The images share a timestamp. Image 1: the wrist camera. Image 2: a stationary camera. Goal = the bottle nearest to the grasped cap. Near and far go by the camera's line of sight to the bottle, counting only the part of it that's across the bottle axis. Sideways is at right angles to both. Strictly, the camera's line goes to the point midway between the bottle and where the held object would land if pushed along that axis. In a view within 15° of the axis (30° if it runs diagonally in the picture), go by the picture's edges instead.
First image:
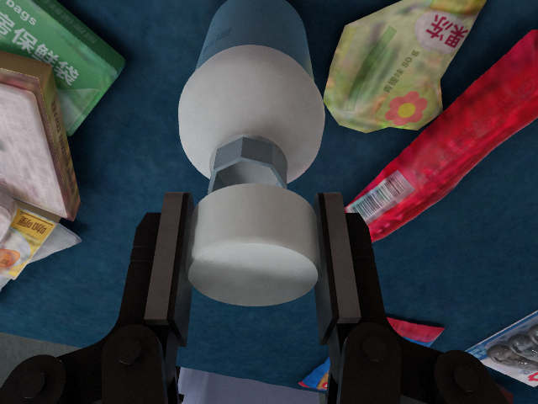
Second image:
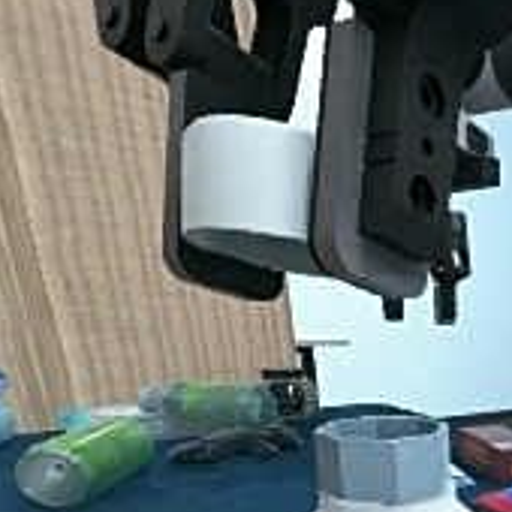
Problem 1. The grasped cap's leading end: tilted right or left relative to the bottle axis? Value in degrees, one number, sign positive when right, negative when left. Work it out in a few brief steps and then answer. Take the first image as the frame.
Leading end at (254, 224)
10 mm back along its center line: (253, 254)
If it were straight, that would be at (253, 249)
The difference has a component of 0.9 px right
At about 3.66 px/mm, that's 0.9 / 3.66 = 0.2 mm
Its back end leans asin(0.2 / 10) = 1° that way, so its leading end points left
Final answer: -1
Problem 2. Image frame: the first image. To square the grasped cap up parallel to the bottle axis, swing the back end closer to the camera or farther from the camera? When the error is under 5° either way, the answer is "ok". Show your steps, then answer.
If it were straight, the grasped cap would be seen about 44° from end-on
It's seen about 54° from end-on
Its back end leans 54 - 44 = 10° farther from the camera, so its leading end points closer to the camera
Final answer: closer
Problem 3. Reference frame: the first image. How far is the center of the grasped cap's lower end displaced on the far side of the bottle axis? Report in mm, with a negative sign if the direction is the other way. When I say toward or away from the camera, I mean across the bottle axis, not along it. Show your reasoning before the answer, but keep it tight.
The first image: leading end at (254, 224), bottle at (246, 190)
The second image: leading end at (293, 258), bottle at (383, 427)
Let g be the gap along the axis, d the offset away from the first image's camera, and s the offset to the right in the first image
s ≈ 3.2 mm
In the first image it looks 9.7 mm out along the axis: 0.63 g + 0.78 d - 0.01 s = 9.7
In the second image it looks 33.1 mm out along the axis: 0.98 g + 0.13 d + 0.15 s = 33.1
Solving: g = 35.4 mm, d = -16.1 mm
Final answer: -16.1
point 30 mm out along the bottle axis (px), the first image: (242, 248)
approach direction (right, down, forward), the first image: [0.01, -0.65, 0.76]
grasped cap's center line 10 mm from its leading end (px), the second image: (294, 203)
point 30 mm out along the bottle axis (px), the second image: (373, 291)
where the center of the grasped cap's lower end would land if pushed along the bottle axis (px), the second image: (314, 437)
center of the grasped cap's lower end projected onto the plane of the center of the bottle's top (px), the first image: (257, 155)
